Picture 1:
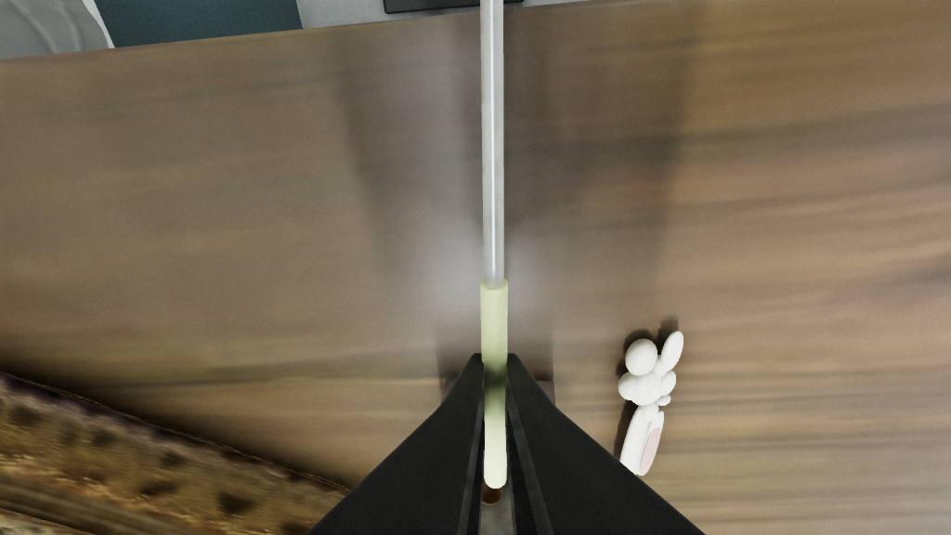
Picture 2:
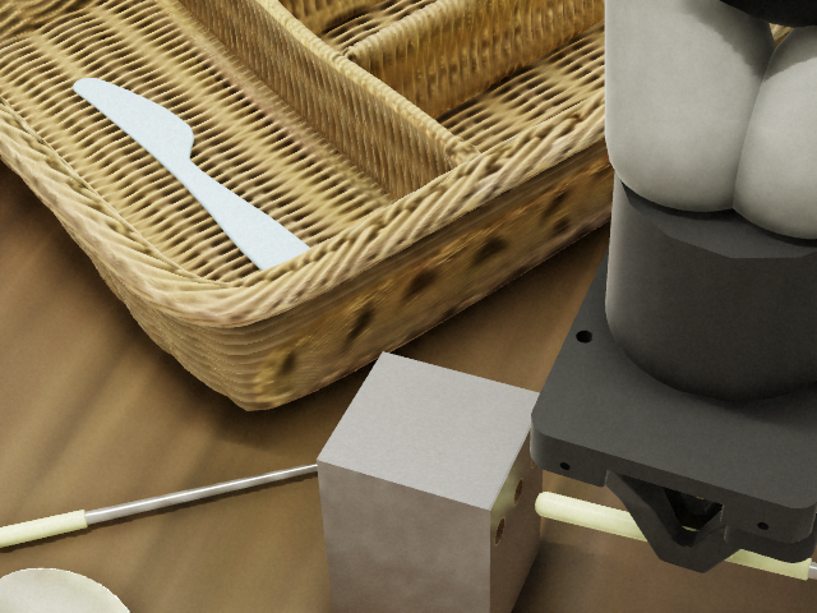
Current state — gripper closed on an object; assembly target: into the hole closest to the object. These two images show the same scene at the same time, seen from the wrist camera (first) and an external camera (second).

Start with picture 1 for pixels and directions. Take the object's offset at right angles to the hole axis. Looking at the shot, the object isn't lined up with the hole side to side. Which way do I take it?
Left
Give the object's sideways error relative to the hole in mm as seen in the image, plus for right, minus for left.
+2 mm
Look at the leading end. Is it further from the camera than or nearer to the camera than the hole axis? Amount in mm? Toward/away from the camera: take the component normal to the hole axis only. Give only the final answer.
0 mm
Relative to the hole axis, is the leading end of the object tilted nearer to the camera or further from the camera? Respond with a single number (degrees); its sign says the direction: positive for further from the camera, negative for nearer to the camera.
4
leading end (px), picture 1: (495, 481)
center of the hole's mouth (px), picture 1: (490, 492)
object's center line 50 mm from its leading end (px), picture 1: (494, 374)
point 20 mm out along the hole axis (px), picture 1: (489, 453)
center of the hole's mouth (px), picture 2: (518, 491)
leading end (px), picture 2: (536, 502)
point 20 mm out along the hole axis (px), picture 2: (582, 510)
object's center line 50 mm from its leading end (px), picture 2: (703, 543)
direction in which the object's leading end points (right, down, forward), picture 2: [-0.92, -0.19, 0.35]
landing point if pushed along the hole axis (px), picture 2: (516, 496)
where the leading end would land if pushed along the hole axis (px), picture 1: (495, 492)
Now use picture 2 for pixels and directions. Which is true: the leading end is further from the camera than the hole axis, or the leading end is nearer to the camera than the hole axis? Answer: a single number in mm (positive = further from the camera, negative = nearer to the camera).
-1
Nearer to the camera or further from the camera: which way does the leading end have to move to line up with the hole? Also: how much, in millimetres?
further, 1 mm
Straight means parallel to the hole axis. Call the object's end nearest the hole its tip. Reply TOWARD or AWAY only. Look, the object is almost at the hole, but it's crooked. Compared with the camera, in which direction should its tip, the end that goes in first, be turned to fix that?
TOWARD
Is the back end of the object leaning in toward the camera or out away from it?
toward
